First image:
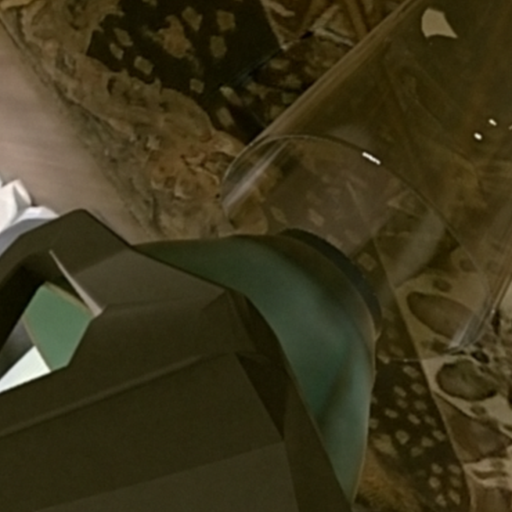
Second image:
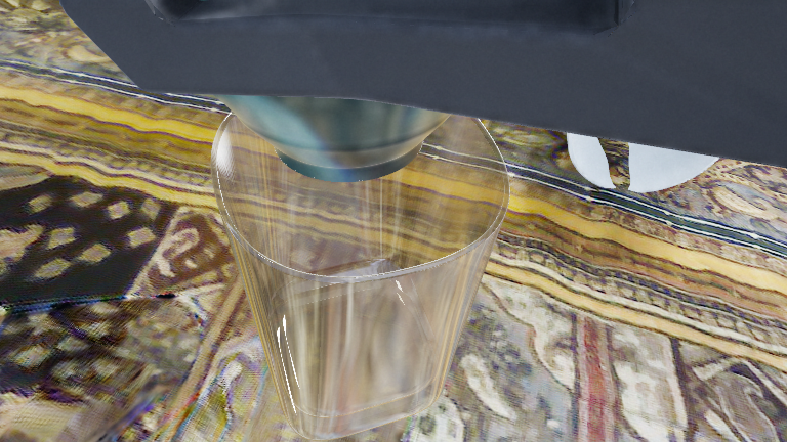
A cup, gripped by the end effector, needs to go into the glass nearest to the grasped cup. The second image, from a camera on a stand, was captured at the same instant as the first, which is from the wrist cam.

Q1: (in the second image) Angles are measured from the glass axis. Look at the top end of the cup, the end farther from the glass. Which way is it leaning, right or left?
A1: Left
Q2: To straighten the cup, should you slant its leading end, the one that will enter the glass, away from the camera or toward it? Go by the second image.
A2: away
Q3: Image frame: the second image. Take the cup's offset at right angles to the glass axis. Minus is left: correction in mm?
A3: 2.8 mm
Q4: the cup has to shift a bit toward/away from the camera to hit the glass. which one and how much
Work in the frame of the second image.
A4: away, 1.4 mm
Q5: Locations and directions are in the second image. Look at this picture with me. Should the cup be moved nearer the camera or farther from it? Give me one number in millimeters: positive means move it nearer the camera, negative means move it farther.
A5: -1.4 mm
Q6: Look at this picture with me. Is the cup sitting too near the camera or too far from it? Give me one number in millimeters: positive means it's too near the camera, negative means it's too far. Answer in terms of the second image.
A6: +1.4 mm
